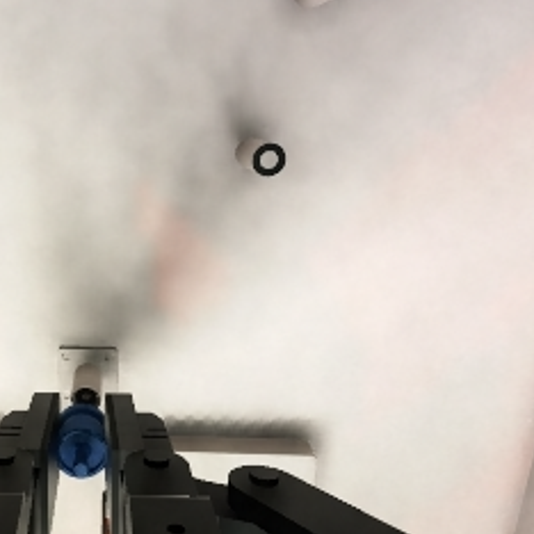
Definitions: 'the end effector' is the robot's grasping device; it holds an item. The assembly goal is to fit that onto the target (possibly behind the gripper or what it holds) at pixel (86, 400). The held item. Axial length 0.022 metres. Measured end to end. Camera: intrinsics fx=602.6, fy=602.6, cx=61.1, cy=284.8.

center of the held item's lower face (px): [82, 426]
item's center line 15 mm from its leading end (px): [81, 453]
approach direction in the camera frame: [0.07, -0.29, 0.95]
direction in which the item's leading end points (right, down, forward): [0.05, -0.23, 0.97]
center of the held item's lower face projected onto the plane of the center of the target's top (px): [83, 422]
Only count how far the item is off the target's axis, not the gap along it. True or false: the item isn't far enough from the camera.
False
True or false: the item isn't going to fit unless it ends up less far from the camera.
True
